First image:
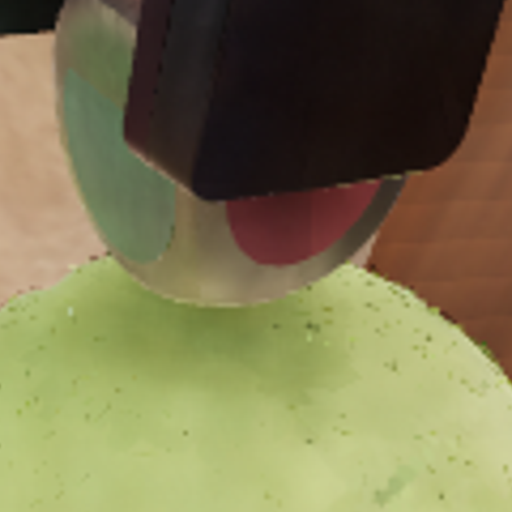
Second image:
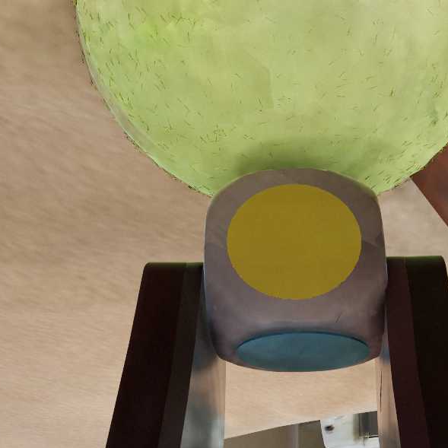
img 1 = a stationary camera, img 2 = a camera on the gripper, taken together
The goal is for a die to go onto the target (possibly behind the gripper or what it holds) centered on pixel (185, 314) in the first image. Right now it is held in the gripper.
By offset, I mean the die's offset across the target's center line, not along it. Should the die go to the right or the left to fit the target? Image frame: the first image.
It should go to the left.
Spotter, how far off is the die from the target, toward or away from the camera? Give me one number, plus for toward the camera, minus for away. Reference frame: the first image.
-1.7 mm
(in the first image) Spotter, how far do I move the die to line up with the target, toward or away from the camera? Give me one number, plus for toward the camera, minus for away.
+1.7 mm
